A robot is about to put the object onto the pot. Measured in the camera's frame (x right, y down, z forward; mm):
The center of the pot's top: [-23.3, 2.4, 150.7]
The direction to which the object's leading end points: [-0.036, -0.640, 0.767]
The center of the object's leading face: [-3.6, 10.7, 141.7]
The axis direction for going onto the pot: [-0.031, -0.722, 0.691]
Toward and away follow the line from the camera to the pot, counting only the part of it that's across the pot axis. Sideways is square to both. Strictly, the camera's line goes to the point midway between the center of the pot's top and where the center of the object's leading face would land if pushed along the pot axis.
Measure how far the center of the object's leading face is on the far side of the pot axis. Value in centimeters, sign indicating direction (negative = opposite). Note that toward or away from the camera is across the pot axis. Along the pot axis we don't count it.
-0.26

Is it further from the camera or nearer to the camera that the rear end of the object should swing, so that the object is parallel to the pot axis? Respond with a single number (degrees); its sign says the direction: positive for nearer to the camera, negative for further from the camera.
-6

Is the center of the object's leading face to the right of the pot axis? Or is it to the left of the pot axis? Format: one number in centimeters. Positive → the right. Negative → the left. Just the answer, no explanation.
1.91
